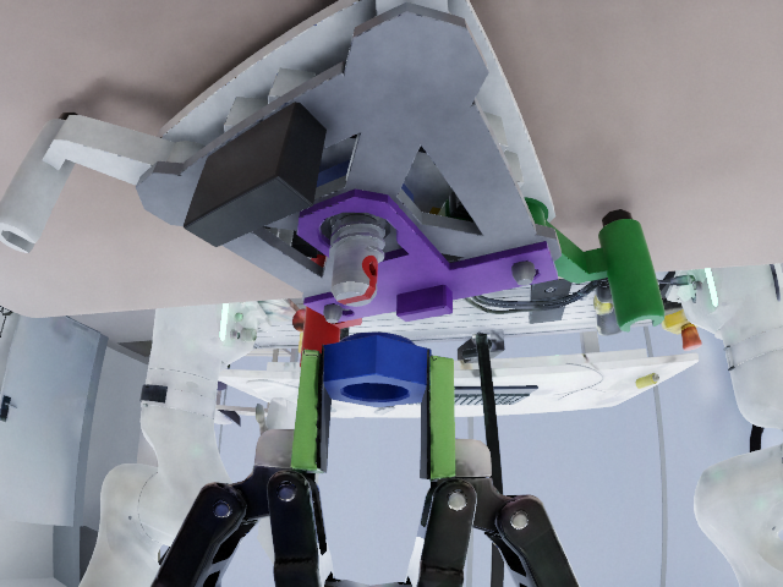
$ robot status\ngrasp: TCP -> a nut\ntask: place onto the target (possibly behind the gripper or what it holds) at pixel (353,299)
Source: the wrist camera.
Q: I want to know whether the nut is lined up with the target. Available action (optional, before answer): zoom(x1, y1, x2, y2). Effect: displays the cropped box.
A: zoom(300, 280, 450, 430)
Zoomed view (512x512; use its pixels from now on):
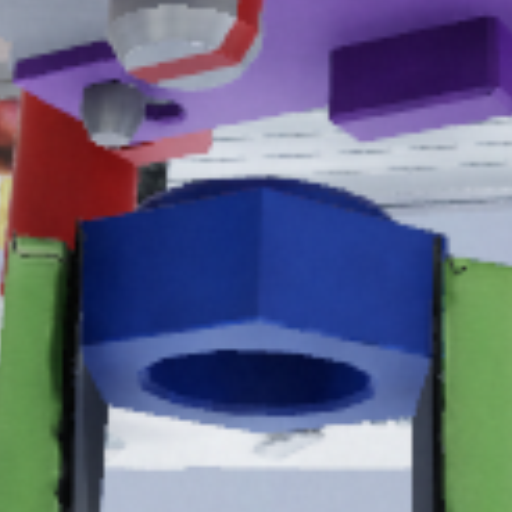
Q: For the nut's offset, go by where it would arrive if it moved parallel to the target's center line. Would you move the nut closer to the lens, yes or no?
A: Yes
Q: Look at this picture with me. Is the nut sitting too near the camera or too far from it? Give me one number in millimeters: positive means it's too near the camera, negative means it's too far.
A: -2.1 mm
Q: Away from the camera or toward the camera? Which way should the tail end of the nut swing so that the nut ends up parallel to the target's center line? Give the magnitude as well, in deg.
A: away, 5 deg
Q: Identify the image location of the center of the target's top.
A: (182, 67)
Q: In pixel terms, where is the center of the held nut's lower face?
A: (263, 229)
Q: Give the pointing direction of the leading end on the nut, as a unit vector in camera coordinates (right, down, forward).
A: [0.02, -0.87, 0.50]
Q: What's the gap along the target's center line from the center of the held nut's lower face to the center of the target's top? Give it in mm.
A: 16.0 mm
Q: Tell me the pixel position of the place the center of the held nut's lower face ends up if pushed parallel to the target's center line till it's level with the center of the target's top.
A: (269, 80)
